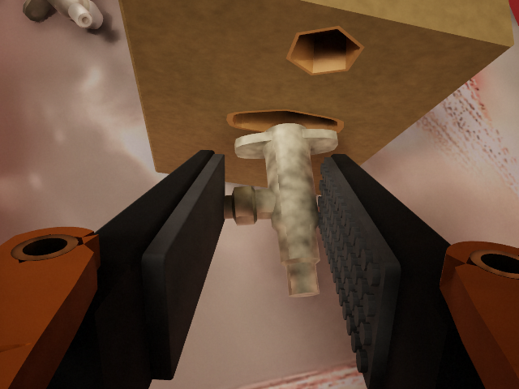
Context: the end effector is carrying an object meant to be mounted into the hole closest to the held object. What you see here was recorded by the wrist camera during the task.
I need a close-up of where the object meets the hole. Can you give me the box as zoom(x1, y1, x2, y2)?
zoom(130, 90, 390, 350)
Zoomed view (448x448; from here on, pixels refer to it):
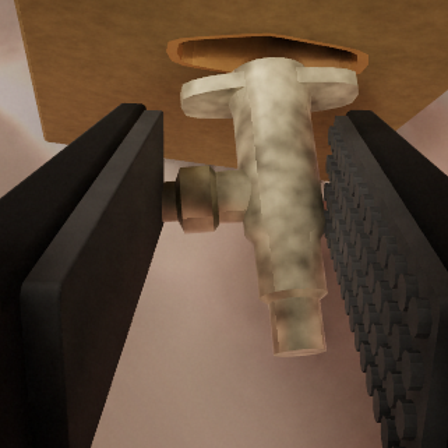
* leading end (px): (267, 79)
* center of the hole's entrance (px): (266, 58)
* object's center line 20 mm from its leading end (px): (279, 179)
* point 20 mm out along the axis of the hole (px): (259, 159)
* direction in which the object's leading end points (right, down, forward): [-0.08, -0.92, 0.37]
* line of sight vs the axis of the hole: 62°
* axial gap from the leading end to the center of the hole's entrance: 4.2 mm
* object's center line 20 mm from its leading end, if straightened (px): (260, 182)
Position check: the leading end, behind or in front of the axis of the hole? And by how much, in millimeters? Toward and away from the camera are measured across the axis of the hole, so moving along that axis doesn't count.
0.4 mm behind
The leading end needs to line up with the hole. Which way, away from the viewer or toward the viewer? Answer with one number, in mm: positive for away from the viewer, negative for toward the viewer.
-0.4
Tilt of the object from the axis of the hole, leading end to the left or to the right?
left
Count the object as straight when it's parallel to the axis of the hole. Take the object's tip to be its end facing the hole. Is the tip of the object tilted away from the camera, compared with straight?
Yes
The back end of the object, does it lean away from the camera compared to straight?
No
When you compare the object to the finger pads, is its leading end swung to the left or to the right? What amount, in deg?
7° left
